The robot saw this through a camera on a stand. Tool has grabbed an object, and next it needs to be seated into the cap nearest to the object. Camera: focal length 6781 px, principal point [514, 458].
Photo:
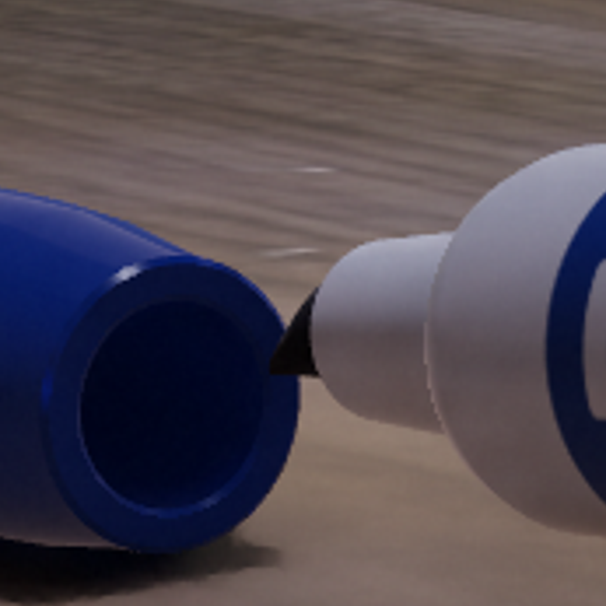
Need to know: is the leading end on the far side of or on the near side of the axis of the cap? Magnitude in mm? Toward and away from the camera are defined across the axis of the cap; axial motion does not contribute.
near side, 1.8 mm
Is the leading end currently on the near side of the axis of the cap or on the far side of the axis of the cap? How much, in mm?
near side, 1.8 mm
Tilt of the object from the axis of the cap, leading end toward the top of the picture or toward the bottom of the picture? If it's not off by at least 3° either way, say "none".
down
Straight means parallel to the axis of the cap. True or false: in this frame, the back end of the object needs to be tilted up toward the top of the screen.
False
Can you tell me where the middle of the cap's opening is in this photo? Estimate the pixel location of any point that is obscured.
[175, 405]
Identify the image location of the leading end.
[281, 343]
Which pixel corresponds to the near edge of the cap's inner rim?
[86, 384]
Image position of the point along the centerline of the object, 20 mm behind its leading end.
[505, 354]
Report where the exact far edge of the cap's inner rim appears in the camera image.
[262, 426]
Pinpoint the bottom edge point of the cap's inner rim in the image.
[150, 508]
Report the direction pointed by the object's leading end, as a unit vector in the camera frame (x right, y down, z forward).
[-0.55, -0.04, 0.83]
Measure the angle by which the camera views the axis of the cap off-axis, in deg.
31°
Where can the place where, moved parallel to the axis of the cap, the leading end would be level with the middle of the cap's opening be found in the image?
[165, 316]
